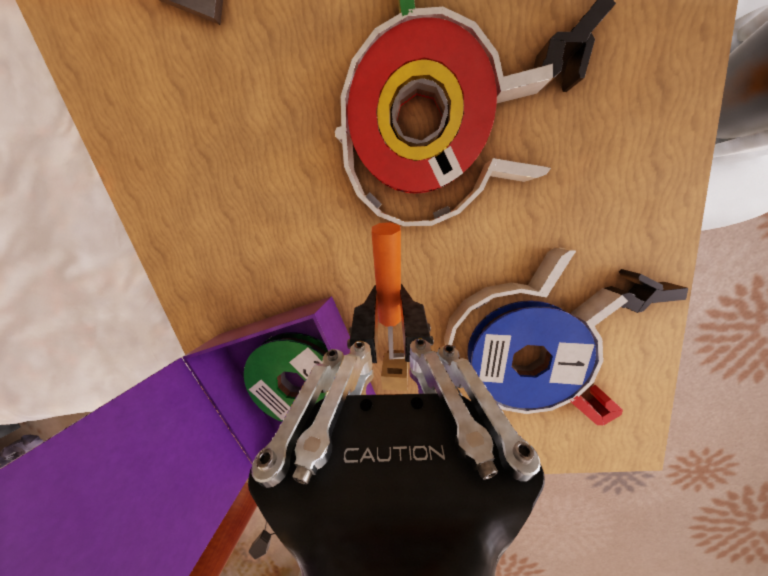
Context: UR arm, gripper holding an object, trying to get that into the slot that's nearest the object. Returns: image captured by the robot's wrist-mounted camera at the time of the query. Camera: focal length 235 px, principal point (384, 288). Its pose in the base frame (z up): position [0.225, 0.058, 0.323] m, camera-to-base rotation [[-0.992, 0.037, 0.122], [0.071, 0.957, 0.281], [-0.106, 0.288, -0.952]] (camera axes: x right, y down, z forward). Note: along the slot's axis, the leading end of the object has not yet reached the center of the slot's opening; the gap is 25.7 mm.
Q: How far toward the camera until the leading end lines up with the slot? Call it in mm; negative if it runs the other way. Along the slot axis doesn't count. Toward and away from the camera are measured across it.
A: -3.0
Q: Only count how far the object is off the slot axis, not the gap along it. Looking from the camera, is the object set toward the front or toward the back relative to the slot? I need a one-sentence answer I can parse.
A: It is set toward the front.
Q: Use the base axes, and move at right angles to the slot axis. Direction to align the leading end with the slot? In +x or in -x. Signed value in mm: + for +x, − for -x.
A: 3.0
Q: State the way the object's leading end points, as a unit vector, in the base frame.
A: [0.06, 0.93, -0.37]
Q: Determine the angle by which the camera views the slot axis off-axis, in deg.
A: 35°
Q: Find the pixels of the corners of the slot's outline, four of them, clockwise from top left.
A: (387, 367), (402, 368), (402, 374), (386, 373)
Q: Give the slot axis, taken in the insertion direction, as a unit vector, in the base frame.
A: [0.04, 0.94, -0.33]
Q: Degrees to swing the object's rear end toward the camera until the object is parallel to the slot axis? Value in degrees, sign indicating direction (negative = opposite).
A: -2
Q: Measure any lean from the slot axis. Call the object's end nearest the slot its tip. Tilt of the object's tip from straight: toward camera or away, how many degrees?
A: Away, 2°
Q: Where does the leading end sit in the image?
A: (396, 356)
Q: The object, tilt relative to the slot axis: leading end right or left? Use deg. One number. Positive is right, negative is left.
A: -1
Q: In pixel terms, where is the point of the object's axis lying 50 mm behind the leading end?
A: (396, 318)
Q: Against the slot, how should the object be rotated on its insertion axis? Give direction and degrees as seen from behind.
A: Clockwise 8°
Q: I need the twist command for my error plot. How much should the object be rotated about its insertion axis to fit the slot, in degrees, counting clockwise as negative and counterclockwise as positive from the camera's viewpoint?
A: -8°
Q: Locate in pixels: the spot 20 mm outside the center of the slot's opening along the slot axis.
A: (393, 358)
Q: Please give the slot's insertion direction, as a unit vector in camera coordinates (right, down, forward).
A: [0.06, 0.81, 0.59]
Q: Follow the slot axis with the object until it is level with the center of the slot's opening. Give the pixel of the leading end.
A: (397, 373)
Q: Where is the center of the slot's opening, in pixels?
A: (394, 371)
